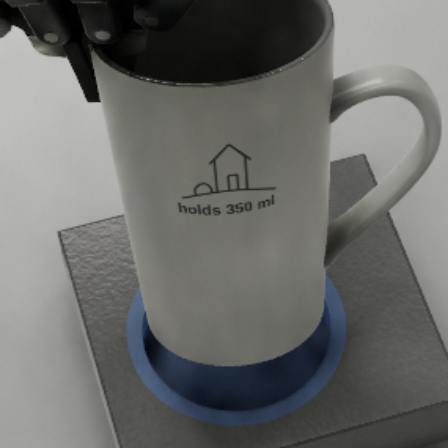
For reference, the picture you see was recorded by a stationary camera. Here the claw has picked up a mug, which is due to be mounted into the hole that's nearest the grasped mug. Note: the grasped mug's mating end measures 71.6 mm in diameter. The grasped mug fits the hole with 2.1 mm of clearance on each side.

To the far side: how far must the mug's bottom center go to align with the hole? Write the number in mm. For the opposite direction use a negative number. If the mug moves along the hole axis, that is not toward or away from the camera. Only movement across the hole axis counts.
0.0
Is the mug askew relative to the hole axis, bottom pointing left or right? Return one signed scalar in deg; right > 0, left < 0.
2
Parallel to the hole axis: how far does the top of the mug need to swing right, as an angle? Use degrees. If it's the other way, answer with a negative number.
2
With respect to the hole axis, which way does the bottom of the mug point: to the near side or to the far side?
near side
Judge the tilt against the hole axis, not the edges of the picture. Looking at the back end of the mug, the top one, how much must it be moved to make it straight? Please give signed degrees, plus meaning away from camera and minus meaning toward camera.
-20°
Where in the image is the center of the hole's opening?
x=236, y=326
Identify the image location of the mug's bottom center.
x=235, y=308
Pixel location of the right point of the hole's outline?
x=330, y=322
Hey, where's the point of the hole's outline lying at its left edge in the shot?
x=142, y=331
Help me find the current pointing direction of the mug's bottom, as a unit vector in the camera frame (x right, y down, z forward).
[0.04, 0.77, 0.64]
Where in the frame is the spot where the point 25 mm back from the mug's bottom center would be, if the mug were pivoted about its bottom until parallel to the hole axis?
x=234, y=274
